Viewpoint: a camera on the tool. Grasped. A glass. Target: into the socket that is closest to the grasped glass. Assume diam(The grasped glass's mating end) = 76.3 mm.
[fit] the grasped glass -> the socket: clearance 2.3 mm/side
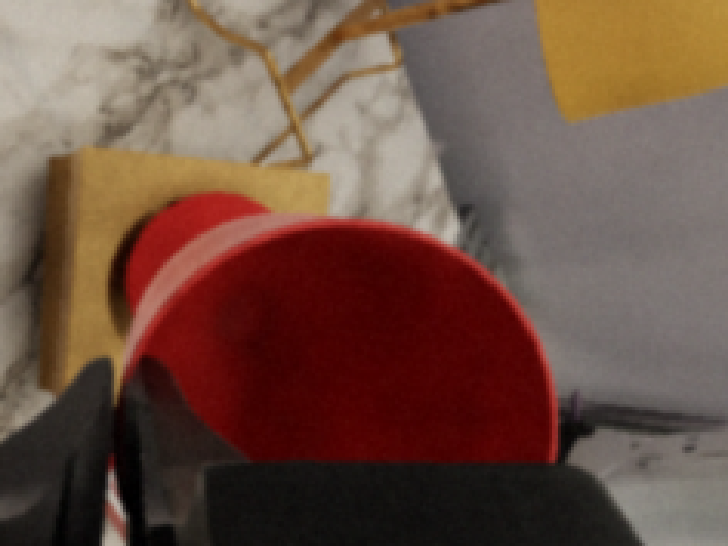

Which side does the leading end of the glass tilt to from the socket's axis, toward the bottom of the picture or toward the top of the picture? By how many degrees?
up, 9°

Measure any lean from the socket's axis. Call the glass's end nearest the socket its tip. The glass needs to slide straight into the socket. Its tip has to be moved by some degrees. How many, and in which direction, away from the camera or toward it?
10 degrees, toward the camera.
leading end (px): [215, 282]
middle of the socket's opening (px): [198, 289]
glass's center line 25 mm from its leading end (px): [224, 293]
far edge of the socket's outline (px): [280, 309]
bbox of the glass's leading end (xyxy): [126, 192, 304, 368]

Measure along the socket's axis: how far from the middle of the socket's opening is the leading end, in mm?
Hard to tell at this size: roughly 6 to 38 mm. A closer look would settle it.
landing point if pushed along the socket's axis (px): [207, 280]
